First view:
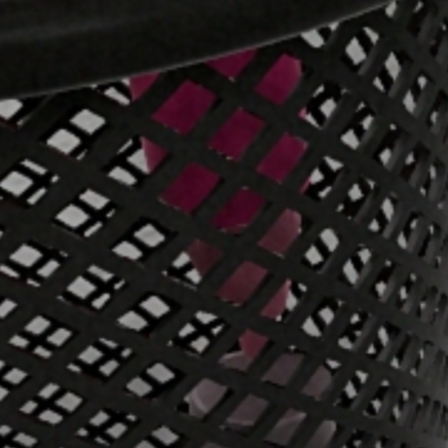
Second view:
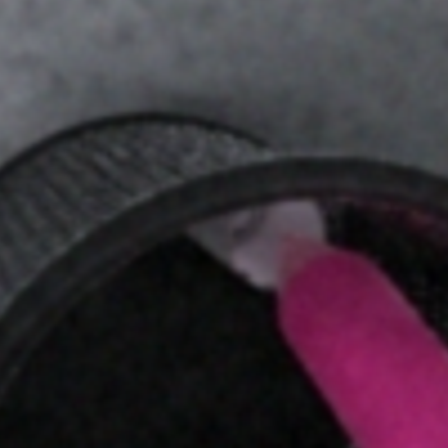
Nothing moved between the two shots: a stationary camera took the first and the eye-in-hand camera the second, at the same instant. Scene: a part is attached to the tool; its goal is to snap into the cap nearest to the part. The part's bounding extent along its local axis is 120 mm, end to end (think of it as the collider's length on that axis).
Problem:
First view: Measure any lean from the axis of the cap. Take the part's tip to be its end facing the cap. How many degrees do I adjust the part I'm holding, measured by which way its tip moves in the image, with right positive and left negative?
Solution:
-6°
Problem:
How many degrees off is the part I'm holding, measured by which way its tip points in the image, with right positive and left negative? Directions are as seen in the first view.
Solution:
6°
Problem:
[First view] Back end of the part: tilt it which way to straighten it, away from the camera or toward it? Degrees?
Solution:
Away from the camera, 11°
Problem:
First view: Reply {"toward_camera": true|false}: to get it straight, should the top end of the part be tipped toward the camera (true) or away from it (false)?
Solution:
{"toward_camera": false}
